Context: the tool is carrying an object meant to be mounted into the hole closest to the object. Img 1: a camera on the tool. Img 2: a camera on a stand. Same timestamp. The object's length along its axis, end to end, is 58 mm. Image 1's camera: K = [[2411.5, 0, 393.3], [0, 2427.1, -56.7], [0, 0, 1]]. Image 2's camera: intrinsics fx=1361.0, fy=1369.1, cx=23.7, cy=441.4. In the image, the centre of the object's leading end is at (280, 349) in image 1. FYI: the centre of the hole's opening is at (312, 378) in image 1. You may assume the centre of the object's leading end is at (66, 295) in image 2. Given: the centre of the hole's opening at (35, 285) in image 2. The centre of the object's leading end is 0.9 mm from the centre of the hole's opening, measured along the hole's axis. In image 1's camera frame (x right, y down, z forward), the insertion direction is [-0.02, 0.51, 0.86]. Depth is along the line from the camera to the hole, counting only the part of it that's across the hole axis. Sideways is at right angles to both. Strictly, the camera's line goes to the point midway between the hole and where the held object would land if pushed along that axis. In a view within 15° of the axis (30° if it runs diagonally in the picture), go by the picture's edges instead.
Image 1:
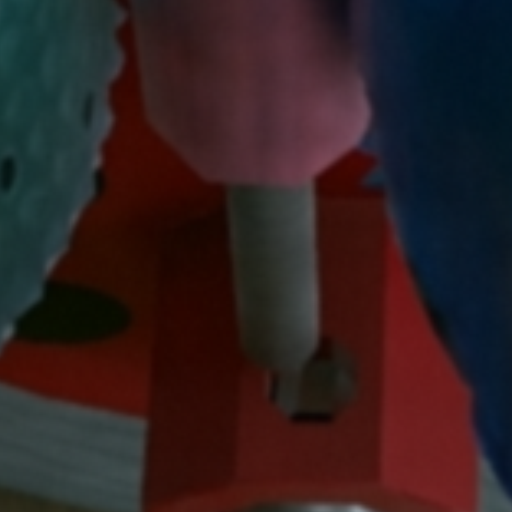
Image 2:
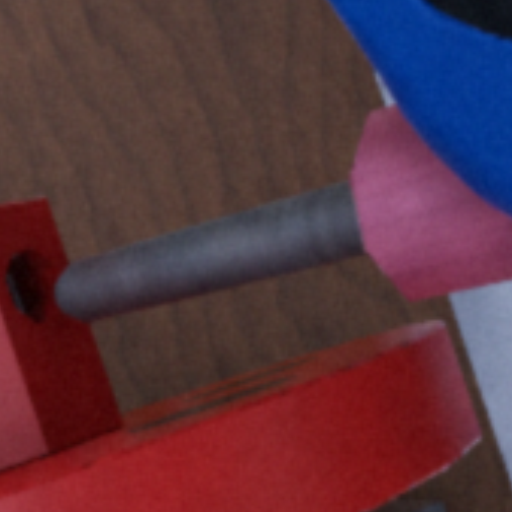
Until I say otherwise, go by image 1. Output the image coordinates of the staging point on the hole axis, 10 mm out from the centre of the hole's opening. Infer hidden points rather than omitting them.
(311, 319)
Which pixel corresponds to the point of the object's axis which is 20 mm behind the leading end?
(269, 190)
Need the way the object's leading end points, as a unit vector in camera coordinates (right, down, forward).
[-0.01, 0.59, 0.81]
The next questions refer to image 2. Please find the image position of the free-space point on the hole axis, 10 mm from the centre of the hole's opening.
(123, 246)
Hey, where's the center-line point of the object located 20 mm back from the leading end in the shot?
(270, 240)
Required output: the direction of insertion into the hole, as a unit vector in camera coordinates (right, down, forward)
[-0.64, 0.20, 0.74]
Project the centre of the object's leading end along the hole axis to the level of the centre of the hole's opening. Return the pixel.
(59, 299)
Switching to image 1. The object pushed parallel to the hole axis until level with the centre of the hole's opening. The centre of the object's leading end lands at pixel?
(280, 354)
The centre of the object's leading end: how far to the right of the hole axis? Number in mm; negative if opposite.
-2.0
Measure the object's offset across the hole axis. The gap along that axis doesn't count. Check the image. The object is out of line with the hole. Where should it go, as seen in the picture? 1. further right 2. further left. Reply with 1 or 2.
1
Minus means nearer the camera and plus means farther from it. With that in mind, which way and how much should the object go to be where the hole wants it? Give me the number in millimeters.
-1.6 mm
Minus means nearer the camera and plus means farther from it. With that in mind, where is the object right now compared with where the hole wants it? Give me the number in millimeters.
+1.6 mm
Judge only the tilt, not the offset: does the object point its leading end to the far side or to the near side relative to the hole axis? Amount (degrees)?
6° to the near side
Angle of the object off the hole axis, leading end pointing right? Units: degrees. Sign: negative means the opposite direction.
1
